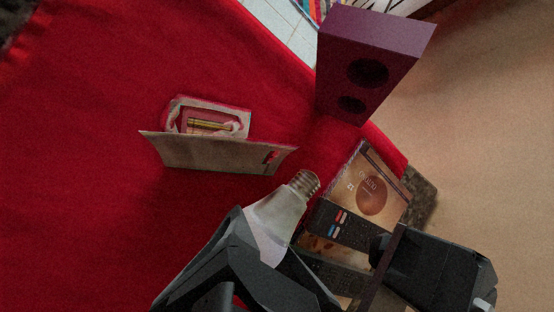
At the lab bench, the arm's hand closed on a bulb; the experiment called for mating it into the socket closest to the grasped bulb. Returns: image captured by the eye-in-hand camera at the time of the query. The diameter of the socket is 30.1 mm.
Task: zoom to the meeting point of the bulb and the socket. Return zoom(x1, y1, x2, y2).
zoom(180, 20, 420, 260)
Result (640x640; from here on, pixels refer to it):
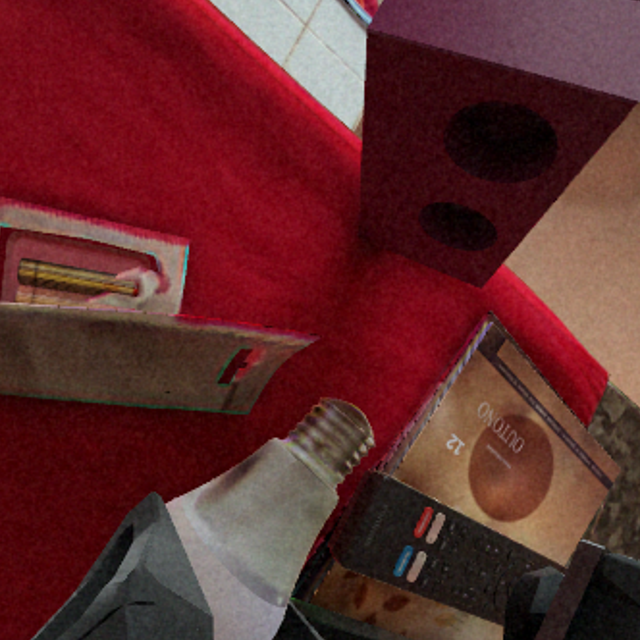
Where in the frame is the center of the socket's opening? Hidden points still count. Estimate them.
(456, 227)
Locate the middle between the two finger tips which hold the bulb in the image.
(202, 546)
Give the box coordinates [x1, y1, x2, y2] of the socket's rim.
[418, 202, 497, 250]
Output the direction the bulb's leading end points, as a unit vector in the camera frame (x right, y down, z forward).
[0.68, -0.72, 0.09]
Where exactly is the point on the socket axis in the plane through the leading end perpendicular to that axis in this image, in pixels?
(357, 410)
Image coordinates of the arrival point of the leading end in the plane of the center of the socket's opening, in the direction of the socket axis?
(455, 228)
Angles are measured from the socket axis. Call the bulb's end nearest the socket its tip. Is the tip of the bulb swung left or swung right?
It's swung right.
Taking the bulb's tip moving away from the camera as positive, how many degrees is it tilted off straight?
5°
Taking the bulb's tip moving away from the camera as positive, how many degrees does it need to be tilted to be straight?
-5°
